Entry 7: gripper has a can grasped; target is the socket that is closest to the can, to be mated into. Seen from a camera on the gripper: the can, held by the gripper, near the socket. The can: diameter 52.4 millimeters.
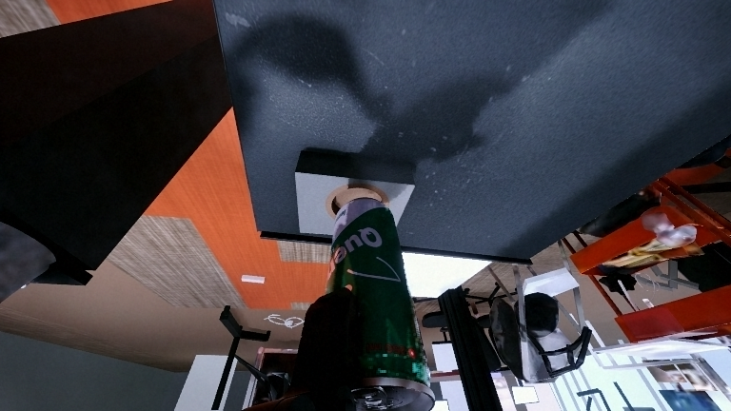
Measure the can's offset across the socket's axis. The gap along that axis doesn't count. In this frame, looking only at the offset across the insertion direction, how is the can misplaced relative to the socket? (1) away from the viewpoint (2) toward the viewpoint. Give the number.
2
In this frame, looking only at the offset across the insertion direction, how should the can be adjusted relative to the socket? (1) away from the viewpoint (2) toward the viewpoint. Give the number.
1
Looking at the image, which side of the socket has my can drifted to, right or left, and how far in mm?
Right, 6 mm
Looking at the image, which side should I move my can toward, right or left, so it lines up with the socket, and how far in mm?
Left, 6 mm
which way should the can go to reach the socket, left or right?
left
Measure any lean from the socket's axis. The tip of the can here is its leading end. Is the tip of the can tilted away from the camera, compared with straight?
Yes
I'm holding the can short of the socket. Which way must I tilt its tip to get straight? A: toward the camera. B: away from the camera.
A
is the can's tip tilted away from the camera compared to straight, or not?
yes
